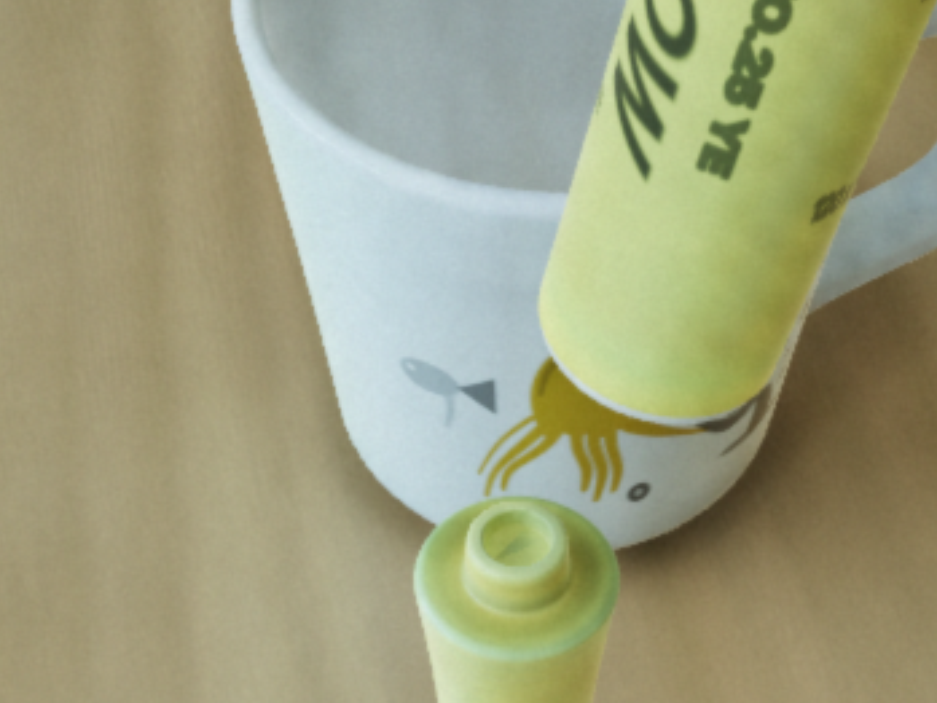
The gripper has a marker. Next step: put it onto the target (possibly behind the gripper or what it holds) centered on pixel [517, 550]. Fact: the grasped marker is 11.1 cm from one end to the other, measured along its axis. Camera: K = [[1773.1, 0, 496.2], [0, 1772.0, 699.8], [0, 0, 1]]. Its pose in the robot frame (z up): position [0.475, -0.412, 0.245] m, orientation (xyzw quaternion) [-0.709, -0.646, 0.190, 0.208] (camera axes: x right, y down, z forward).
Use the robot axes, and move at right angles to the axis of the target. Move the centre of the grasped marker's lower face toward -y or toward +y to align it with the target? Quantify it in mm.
-y, 10 mm
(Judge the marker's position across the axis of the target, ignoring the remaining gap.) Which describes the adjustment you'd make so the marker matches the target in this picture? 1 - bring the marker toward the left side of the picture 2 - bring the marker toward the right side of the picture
1
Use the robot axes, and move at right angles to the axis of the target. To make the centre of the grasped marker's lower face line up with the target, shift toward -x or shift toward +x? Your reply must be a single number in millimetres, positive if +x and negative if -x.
-3
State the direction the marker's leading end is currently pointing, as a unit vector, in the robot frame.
[-0.02, -0.18, -0.98]
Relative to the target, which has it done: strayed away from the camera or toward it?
toward
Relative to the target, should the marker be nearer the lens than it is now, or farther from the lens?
Farther
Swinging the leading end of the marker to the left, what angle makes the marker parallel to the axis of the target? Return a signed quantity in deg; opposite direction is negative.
-11
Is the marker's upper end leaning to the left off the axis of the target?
No
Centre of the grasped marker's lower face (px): (653, 337)
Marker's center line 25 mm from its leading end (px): (756, 59)
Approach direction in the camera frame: [0.00, 0.54, 0.84]
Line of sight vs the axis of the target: 38 degrees
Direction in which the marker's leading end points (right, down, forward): [-0.18, 0.53, 0.83]
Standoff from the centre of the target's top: 28 mm
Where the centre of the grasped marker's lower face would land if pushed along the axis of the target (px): (630, 567)
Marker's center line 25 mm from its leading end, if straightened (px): (683, 53)
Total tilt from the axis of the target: 11 degrees
